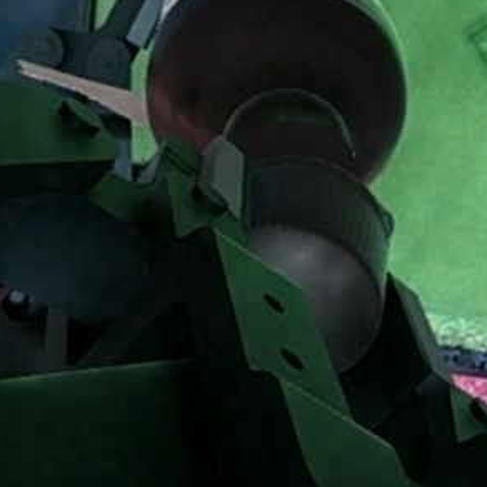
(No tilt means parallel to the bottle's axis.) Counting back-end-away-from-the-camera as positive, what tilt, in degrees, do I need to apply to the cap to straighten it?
-3.5 degrees
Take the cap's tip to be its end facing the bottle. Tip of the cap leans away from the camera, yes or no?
No
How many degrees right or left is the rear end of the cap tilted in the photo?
11.8° left.
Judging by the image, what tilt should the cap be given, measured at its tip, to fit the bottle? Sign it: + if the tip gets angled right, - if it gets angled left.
-11.8°
